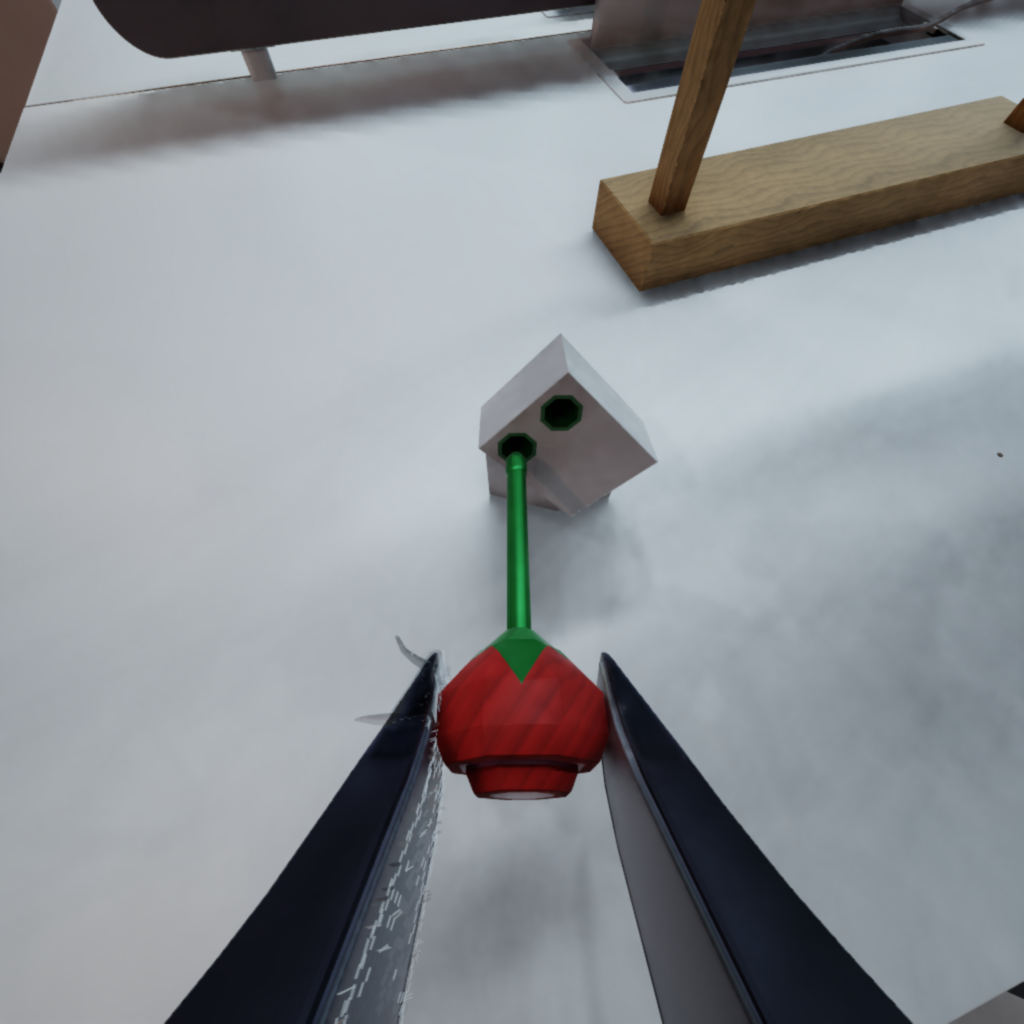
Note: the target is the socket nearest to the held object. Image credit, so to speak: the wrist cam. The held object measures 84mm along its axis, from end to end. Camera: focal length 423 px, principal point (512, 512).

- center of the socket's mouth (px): (517, 448)
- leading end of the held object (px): (515, 454)
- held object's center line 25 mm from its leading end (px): (517, 521)
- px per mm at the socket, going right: 3.3
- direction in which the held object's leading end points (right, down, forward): [-0.01, -0.78, 0.62]
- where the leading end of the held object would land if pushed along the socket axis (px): (515, 444)
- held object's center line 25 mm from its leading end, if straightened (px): (517, 516)

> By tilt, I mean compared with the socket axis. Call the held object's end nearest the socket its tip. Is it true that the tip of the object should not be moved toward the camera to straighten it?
Yes

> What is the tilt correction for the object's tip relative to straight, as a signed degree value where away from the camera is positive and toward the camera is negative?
+5°

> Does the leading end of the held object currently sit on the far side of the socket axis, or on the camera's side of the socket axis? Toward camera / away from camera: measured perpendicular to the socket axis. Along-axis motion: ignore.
camera's side

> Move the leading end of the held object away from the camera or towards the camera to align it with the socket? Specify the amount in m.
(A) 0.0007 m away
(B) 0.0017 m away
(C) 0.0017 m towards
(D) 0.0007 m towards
B

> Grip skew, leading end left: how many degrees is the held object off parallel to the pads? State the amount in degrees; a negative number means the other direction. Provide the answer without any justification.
0

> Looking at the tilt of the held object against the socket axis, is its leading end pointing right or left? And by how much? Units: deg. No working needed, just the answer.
0°
